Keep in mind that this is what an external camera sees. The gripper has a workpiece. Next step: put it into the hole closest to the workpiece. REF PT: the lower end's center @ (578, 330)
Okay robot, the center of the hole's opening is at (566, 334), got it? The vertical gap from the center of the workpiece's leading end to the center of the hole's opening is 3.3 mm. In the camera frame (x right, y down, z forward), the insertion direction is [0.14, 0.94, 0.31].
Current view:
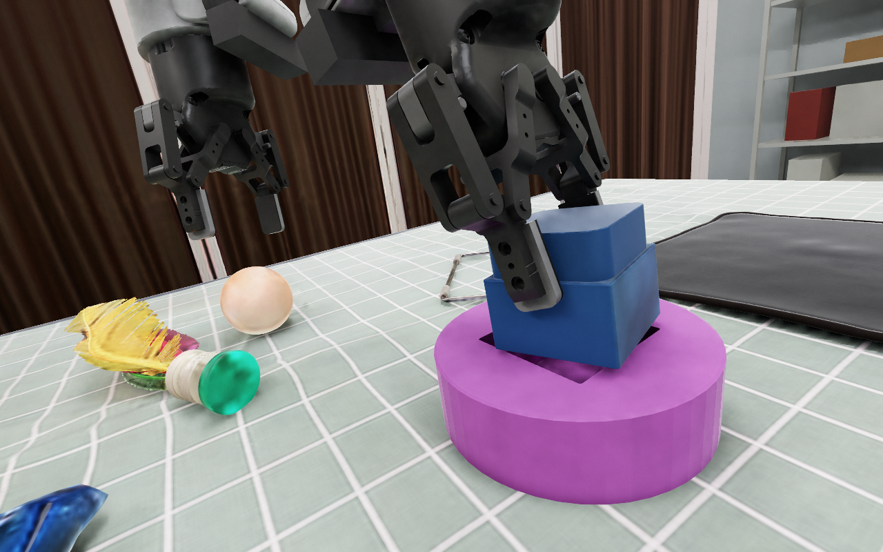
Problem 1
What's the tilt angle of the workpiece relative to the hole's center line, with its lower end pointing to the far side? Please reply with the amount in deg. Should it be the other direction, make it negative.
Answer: -2
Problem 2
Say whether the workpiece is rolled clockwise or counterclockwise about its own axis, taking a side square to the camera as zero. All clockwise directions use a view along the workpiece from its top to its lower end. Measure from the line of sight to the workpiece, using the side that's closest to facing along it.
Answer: Clockwise
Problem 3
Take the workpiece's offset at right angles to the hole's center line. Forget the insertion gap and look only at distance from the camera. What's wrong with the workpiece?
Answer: Too close to the camera.
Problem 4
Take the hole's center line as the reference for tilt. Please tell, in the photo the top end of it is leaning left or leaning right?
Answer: left
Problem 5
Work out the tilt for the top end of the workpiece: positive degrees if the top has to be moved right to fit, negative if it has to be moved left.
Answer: +4°
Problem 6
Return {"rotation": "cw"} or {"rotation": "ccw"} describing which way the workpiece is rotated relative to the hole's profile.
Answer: {"rotation": "ccw"}
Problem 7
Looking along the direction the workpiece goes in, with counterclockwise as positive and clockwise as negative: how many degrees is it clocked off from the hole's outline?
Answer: 13°
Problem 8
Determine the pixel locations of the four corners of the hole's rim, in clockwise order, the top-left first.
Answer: (477, 339), (556, 300), (661, 328), (580, 384)
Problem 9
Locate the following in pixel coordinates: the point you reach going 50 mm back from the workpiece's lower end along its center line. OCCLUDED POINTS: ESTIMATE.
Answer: (566, 237)
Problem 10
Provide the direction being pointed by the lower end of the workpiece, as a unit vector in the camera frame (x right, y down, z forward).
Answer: [0.20, 0.95, 0.25]
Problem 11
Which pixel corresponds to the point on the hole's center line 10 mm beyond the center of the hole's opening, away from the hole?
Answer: (565, 317)
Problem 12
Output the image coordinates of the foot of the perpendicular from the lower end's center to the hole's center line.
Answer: (565, 328)
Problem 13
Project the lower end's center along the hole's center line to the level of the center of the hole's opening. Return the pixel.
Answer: (578, 336)
